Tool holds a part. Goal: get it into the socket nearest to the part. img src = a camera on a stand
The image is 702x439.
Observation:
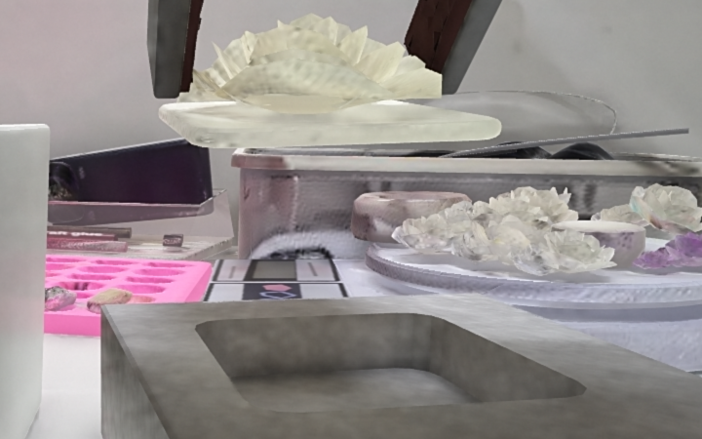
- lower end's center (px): (304, 127)
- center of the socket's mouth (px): (360, 352)
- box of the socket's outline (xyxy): [176, 311, 609, 414]
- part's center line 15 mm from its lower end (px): (307, 57)
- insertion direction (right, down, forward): [-0.01, 0.98, 0.18]
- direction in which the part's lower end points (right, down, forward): [0.01, 0.96, 0.26]
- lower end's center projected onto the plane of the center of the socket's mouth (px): (297, 332)
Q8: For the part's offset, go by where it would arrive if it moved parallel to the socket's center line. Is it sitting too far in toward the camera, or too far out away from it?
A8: Too far out away from it
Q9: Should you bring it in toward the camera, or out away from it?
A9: In toward the camera
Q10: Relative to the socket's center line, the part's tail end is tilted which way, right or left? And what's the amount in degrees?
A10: 0.1 degrees right
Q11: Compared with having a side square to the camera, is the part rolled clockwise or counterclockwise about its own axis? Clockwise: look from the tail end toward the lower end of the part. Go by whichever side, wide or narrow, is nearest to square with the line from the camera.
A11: counterclockwise
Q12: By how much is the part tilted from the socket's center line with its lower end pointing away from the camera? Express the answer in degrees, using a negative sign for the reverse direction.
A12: +5.3
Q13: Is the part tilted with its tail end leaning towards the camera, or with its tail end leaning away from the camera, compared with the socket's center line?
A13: towards
